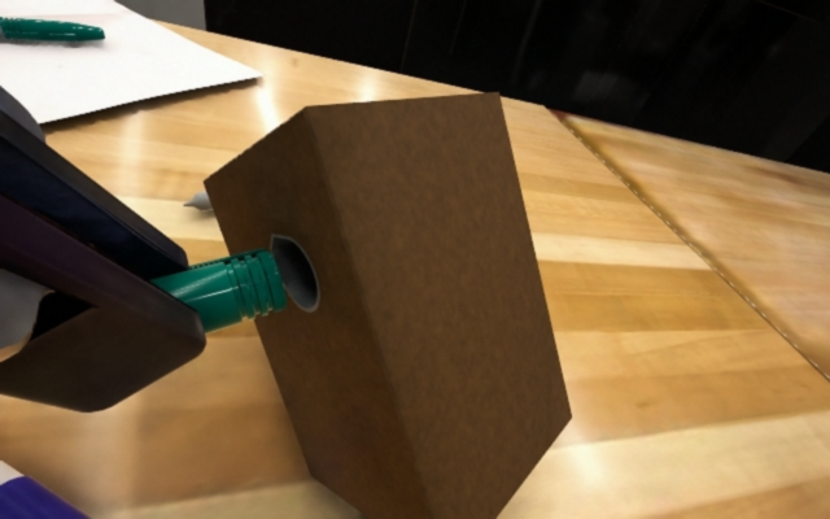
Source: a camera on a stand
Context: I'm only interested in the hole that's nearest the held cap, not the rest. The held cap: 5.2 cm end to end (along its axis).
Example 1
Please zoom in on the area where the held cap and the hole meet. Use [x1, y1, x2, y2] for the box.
[150, 160, 350, 360]
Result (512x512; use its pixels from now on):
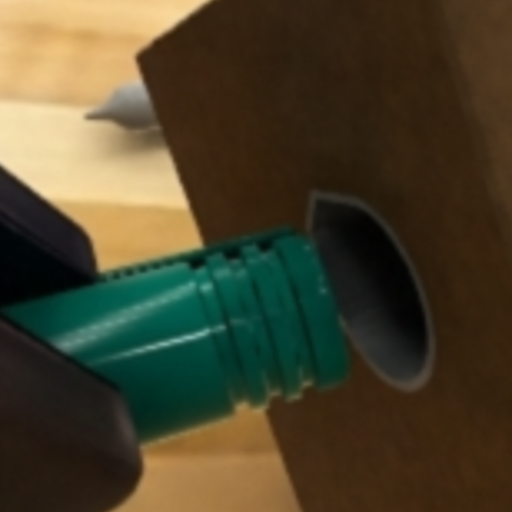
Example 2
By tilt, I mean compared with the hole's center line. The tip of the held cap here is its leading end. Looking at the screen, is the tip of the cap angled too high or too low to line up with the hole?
Too low
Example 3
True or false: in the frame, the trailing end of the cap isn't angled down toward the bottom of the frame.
True
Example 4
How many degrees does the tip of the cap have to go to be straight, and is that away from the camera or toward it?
14°, away from the camera
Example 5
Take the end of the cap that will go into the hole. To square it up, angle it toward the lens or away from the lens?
Away from the lens
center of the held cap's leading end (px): (323,299)
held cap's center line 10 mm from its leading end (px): (186,339)
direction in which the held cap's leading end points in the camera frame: [0.85, -0.27, 0.45]
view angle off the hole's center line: 66°
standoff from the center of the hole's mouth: 3.8 mm
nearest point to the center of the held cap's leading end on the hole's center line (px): (323,301)
